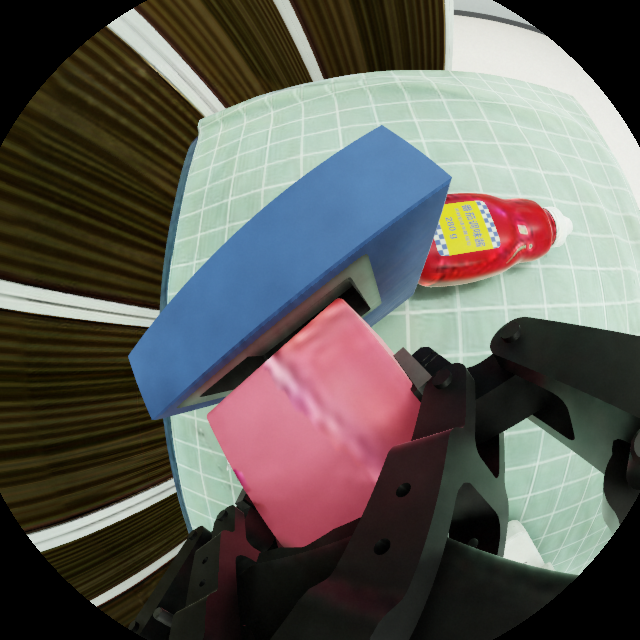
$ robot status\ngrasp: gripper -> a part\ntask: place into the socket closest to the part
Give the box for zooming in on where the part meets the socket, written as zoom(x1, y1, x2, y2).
zoom(100, 260, 410, 570)
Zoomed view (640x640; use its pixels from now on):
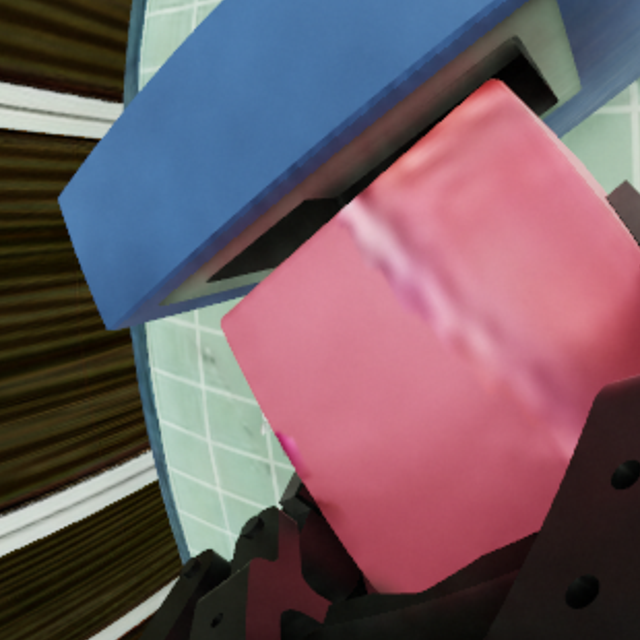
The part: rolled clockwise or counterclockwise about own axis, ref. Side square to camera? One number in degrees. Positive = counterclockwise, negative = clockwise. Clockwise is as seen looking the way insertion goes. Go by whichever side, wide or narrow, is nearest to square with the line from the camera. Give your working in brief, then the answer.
Across its leading end, its midline runs from [319, 310] to [544, 123]
Square to the camera, that would run from [293, 309] to [549, 141]
So it's rolled about 20° counterclockwise
So: +20
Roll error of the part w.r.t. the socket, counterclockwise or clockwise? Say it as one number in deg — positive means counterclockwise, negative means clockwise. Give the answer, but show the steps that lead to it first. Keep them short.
Across its leading end, its midline runs from [319, 310] to [544, 123]
Matched to the socket, that would run from [319, 310] to [544, 124]
So it's rolled about 0°
So: 0
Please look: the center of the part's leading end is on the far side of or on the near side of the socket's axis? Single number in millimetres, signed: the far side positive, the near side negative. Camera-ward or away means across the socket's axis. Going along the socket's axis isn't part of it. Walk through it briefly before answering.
Leading end at [422, 227], socket at [413, 177]
Gap along the axis ≈ 9.9 mm
Pushed straight in, it lands at [398, 191]
Its miss has a component of 3.4 px to the far side
Scale that way ≈ 0.9 px/mm
Offset = 3.4 / 0.9 = 3.8 mm
So: +3.8
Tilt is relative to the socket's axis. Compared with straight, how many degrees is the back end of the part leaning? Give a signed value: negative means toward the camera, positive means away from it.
-11°
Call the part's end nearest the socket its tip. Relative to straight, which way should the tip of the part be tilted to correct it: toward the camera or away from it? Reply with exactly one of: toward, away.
toward
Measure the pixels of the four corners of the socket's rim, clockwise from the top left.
[201, 284], [516, 32], [559, 101], [365, 245]
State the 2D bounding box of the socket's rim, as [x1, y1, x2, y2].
[201, 32, 559, 284]
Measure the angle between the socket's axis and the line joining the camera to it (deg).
78
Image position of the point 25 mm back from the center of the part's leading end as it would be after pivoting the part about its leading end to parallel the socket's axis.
[484, 319]
